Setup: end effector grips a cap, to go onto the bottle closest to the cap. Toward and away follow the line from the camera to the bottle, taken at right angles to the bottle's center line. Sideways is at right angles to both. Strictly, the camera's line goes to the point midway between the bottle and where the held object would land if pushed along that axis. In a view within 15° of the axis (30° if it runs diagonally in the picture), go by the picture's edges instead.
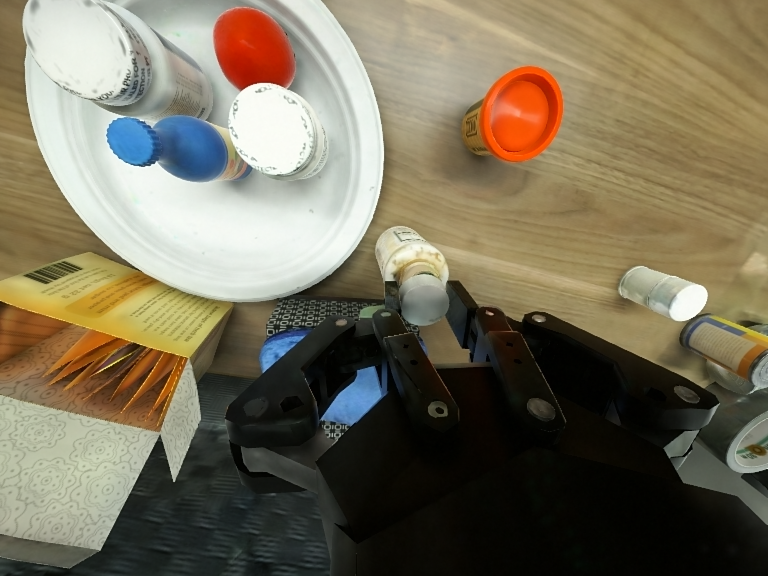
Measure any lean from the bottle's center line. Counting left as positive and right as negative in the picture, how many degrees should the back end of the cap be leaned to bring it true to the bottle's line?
-7°

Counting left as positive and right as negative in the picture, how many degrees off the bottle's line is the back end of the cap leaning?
7°

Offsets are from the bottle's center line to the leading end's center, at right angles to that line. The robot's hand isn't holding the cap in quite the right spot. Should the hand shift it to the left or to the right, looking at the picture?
It should shift it to the right.

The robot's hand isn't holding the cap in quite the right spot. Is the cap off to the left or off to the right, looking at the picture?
It's off to the left.

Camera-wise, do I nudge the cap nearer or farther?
nearer

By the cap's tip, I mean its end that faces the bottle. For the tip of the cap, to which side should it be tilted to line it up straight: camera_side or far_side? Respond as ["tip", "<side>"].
["tip", "far_side"]

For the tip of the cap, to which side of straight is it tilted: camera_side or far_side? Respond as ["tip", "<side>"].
["tip", "camera_side"]

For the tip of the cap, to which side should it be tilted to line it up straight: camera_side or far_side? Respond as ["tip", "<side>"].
["tip", "far_side"]
